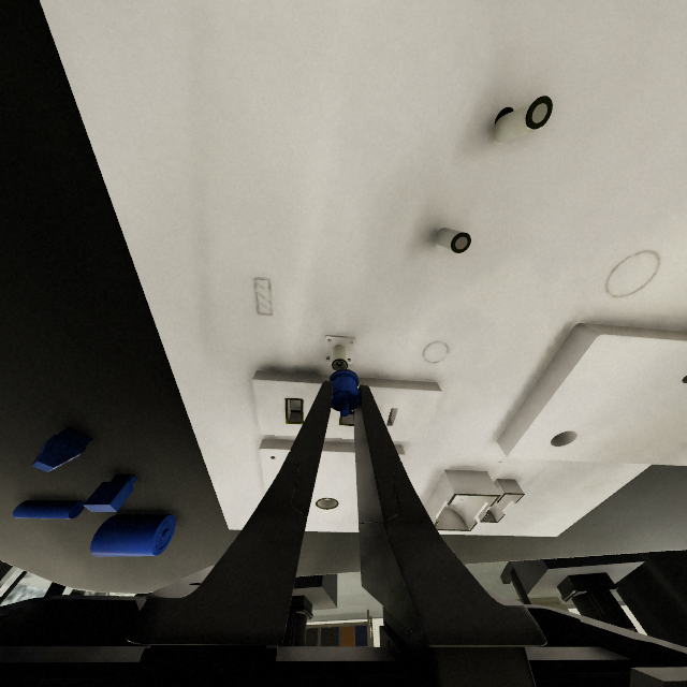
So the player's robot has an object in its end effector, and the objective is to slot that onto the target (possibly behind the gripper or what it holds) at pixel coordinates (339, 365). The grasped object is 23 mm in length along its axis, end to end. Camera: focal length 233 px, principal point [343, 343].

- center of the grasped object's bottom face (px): [343, 379]
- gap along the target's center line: 7.4 mm
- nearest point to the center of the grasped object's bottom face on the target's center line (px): [339, 374]
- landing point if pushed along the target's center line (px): [343, 370]
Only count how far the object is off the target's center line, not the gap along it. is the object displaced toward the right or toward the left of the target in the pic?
toward the right
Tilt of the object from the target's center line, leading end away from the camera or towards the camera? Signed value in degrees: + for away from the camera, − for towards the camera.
0
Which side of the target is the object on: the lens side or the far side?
the far side
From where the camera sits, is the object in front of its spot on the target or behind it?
behind
